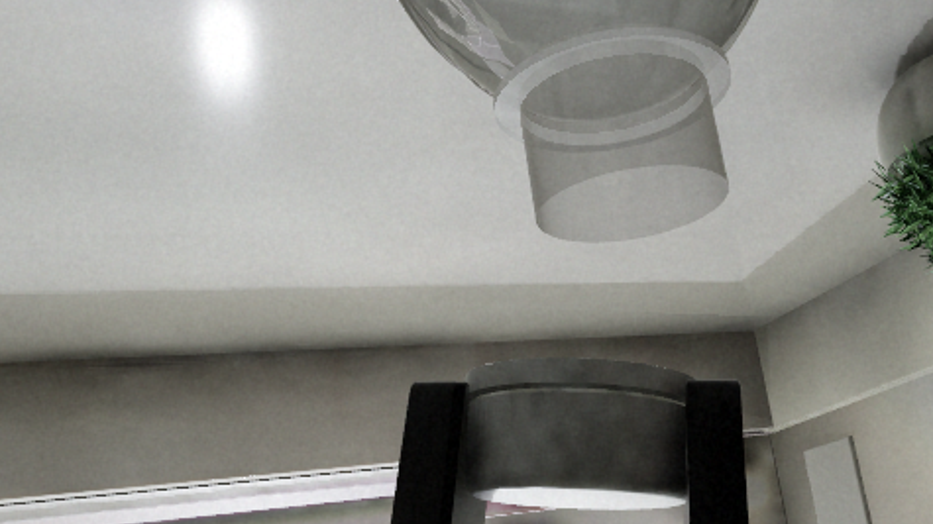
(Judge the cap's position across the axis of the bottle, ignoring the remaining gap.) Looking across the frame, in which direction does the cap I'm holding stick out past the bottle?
To the left.
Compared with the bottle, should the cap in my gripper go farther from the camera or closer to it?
It should go closer to the camera.
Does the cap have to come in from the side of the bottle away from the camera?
Yes
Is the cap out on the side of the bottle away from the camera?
Yes
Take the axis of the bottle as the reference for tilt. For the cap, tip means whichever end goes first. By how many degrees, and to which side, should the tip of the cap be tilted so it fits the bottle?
11° to the left
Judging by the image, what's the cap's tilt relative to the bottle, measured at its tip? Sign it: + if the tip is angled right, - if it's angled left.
11°
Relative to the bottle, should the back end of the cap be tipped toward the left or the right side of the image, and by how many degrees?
Toward the right side, 11 degrees
